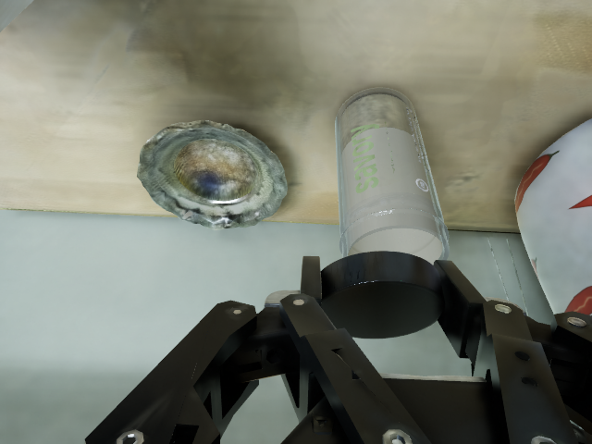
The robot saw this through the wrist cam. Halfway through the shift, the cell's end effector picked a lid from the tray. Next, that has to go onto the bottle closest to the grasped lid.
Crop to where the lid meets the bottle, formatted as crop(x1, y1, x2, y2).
crop(210, 60, 520, 370)
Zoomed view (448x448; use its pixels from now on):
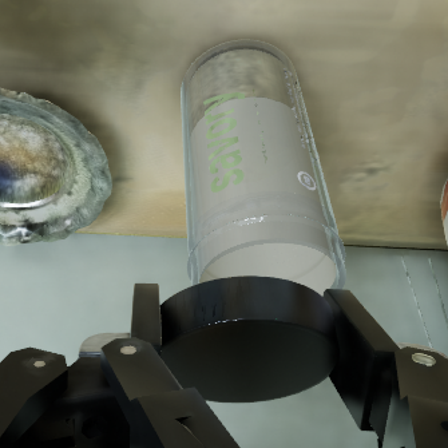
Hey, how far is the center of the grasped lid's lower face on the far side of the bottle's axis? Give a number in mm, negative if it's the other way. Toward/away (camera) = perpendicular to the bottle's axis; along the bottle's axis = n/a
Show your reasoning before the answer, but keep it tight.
Leading end at [239, 326], bottle at [267, 285]
Gap along the axis ≈ 15.4 mm
Pushed straight on, it lands at [234, 281]
Its miss has a component of 7.8 px to the near side
Scale that way ≈ 1.86 px/mm
Offset = 7.8 / 1.86 = 4.2 mm
=> -4.2
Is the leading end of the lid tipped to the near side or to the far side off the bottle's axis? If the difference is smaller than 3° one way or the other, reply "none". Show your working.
If it were straight, the lid would be seen about 60° from end-on
It's seen about 61° from end-on
Its tail end leans 61 - 60 = 1° to the far side, so its leading end points to the near side
=> none
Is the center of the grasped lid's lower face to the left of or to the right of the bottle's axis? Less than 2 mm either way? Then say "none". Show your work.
Leading end at [239, 326], bottle at [267, 285]
Gap along the axis ≈ 15.4 mm
Pushed straight on, it lands at [234, 281]
Its miss has a component of 32.2 px left
Scale that way ≈ 3.38 px/mm
Offset = 32.2 / 3.38 = 9.5 mm
=> left
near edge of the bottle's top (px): [263, 238]
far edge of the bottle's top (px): [270, 324]
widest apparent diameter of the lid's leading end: 182 px
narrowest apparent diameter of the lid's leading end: 90 px
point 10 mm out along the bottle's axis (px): [271, 314]
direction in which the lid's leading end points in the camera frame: [0.03, -0.78, 0.63]
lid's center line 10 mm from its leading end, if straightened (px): [242, 357]
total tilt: 1°
